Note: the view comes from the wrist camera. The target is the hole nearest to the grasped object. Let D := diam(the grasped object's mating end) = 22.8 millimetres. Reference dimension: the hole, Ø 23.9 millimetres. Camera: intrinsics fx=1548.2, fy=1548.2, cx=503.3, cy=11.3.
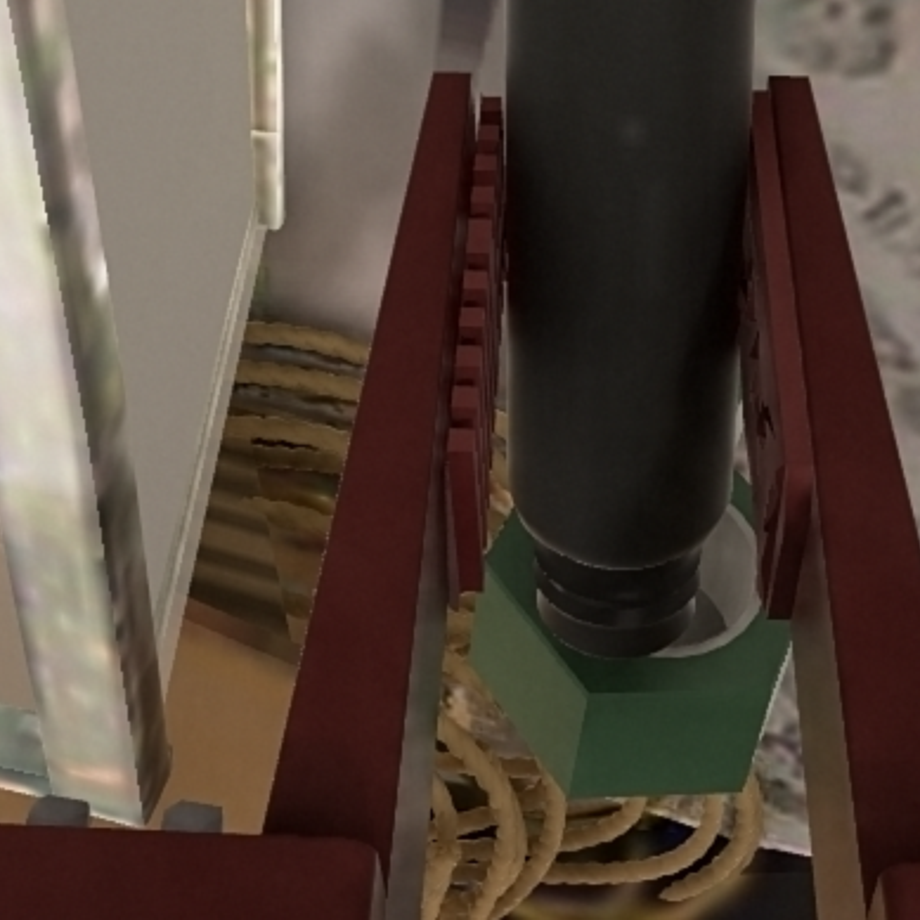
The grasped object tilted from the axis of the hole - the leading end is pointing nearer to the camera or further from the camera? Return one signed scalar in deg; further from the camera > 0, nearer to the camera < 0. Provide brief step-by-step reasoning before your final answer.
If it were straight, the grasped object would be seen about 37° from end-on
It's seen about 50° from end-on
Its rear end leans 50 - 37 = 13° further from the camera, so its leading end points nearer to the camera
So: -13
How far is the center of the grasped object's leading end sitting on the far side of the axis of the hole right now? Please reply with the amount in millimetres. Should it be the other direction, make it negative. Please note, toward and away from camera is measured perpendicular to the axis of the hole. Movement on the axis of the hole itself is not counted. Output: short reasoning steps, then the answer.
Leading end at (615, 607), hole at (653, 556)
Gap along the axis ≈ 8.1 mm
Pushed straight in, it lands at (606, 653)
Its miss has a component of 106.3 px nearer to the camera
Scale that way ≈ 7.44 px/mm
Offset = 106.3 / 7.44 = 14.3 mm
So: -14.3
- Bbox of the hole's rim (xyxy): [551, 475, 755, 646]
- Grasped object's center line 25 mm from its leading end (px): (618, 405)
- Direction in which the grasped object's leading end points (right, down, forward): [0.01, 0.94, 0.33]
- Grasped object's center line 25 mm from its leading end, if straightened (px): (648, 446)
